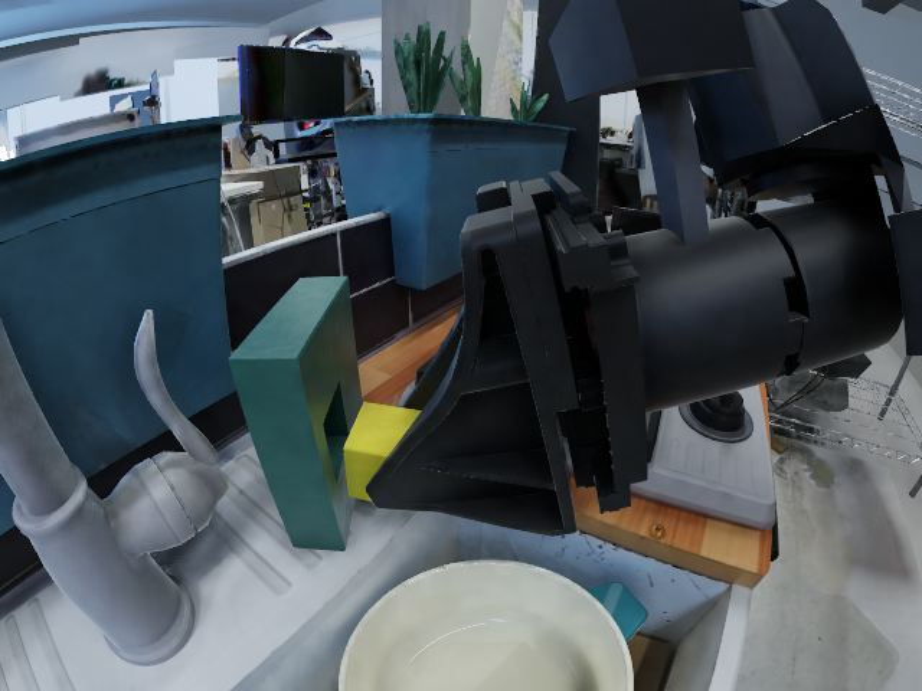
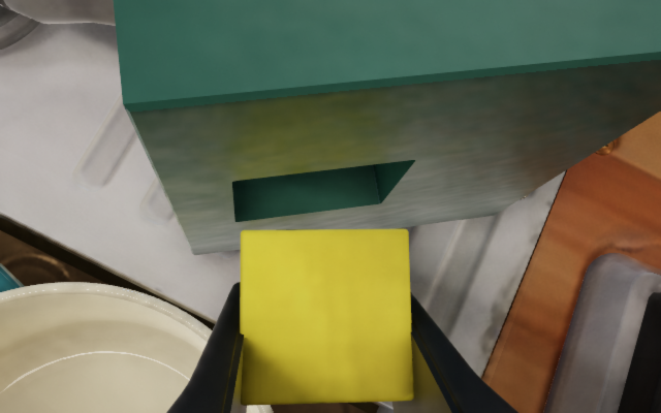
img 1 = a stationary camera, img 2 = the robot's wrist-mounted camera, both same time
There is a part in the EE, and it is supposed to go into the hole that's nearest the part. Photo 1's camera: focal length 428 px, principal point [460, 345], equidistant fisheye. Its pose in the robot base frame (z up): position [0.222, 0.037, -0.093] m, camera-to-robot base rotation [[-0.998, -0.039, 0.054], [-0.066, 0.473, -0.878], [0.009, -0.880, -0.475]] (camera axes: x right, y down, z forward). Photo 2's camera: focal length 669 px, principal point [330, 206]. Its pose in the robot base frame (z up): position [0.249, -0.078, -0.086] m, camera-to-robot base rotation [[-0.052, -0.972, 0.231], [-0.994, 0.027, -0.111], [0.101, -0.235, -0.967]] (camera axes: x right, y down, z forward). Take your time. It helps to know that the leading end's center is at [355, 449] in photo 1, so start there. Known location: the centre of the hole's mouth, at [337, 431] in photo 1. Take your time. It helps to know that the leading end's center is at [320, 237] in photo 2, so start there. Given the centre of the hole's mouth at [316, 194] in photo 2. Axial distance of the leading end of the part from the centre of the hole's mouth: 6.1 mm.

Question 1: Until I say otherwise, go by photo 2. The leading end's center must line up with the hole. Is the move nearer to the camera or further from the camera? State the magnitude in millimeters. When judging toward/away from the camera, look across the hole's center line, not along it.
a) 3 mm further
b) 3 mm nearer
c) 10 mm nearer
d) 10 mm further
c
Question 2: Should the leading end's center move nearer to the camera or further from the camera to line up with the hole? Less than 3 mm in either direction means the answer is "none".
nearer
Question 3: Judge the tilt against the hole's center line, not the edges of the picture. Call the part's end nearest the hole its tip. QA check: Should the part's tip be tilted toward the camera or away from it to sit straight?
The tip should be tilted 4° away from the camera.
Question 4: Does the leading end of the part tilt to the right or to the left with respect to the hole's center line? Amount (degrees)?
right, 8°
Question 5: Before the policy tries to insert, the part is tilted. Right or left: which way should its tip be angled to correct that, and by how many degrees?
Left, 8 degrees
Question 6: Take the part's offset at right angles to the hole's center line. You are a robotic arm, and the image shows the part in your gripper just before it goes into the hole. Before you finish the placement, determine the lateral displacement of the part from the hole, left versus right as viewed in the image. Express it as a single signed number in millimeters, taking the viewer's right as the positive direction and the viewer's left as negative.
-1 mm
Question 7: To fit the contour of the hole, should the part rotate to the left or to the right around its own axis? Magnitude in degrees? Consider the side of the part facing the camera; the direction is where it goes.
right, 3°
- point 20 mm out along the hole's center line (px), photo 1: [386, 431]
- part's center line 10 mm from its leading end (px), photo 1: [379, 453]
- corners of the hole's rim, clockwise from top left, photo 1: [339, 380], [348, 436], [336, 483], [322, 424]
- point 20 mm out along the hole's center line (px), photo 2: [334, 304]
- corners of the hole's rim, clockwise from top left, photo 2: [232, 181], [416, 159], [380, 203], [235, 222]
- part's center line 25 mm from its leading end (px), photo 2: [322, 369]
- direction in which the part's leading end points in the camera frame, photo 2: [-0.02, -0.99, 0.15]
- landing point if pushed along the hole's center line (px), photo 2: [315, 206]
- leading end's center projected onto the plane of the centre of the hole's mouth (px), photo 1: [341, 449]
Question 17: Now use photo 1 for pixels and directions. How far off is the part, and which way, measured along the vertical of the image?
7 mm toward the bottom
